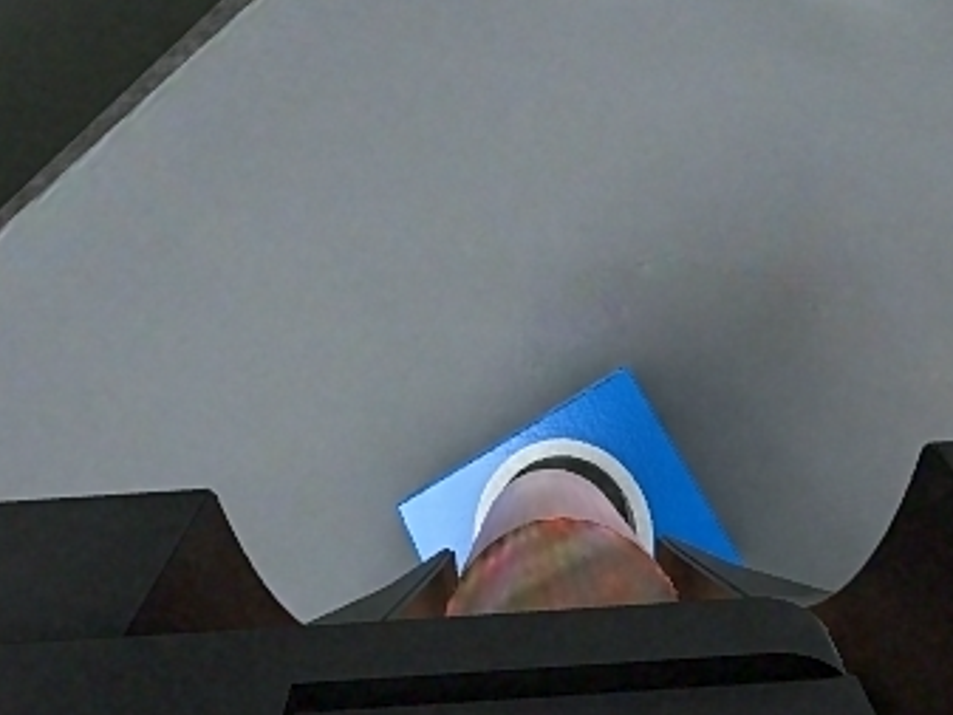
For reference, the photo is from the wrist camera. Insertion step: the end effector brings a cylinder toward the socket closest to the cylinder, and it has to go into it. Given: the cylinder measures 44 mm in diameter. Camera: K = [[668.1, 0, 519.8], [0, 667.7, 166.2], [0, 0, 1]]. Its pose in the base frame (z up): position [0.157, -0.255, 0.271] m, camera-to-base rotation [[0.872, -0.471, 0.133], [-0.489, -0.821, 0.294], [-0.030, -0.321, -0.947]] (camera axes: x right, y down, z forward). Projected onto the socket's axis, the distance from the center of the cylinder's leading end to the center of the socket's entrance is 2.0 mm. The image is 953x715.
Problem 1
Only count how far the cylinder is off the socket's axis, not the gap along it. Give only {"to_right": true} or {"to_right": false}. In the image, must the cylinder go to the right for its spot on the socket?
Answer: {"to_right": true}
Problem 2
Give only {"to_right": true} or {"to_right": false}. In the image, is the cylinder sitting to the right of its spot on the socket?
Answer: {"to_right": false}
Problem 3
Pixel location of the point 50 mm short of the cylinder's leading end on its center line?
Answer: (557, 591)
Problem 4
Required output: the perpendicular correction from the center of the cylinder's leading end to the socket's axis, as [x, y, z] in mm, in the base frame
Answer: [4.6, 1.0, 0.0]
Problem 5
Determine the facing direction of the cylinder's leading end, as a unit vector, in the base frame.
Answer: [-0.02, -0.01, -1.00]
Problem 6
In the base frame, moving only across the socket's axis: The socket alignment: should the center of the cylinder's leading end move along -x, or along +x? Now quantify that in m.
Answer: +x, 0.0046 m
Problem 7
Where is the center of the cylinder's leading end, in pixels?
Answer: (551, 548)
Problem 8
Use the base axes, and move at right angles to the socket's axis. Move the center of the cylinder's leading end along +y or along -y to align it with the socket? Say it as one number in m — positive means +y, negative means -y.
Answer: 0.0010
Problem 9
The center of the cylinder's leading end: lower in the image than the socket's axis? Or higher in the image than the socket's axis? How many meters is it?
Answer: lower, 0.0031 m
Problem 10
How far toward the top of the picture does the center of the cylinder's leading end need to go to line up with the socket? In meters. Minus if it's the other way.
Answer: 0.0031
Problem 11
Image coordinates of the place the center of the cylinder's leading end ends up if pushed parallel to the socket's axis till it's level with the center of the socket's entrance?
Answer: (551, 546)
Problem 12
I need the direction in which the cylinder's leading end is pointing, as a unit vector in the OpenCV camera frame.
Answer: [0.02, 0.33, 0.94]
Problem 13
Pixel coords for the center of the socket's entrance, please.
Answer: (563, 535)
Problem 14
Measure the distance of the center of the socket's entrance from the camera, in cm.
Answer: 23.5 cm
